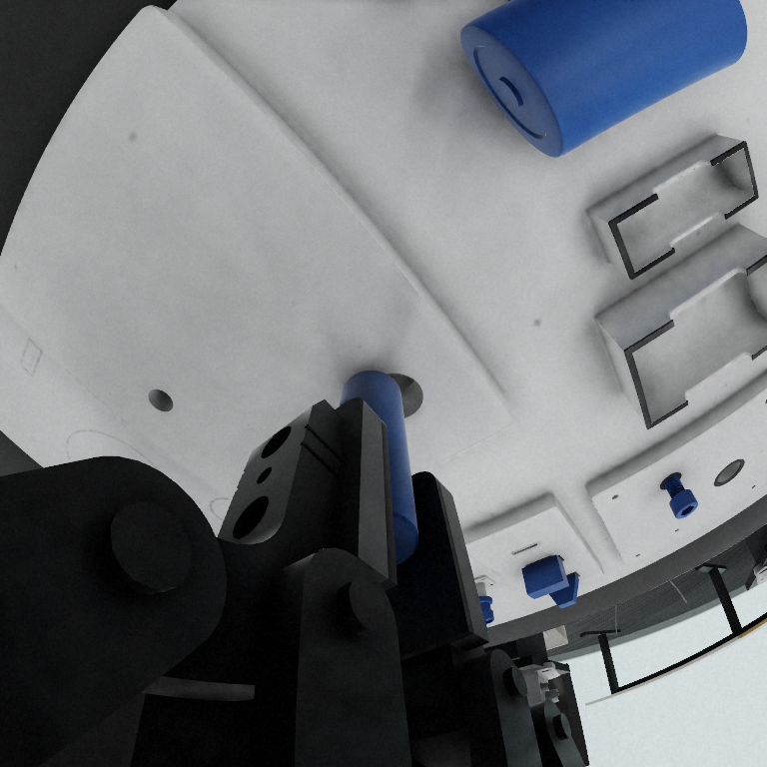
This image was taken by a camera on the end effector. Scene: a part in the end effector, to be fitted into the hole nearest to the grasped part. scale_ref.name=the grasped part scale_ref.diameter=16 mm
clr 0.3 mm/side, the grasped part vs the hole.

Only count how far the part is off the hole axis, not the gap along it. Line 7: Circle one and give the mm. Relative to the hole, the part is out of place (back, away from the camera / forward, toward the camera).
Forward, toward the camera, 4 mm
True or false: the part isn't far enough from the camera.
True
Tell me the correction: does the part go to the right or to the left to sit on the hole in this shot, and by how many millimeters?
To the right, 6 millimeters
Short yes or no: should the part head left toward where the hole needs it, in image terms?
No
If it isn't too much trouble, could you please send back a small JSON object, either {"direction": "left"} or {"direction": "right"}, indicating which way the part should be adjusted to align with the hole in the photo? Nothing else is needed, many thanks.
{"direction": "right"}
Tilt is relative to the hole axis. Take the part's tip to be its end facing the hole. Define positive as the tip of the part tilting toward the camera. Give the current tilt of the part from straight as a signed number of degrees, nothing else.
-11
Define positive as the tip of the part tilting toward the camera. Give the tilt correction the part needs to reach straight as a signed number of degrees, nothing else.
11
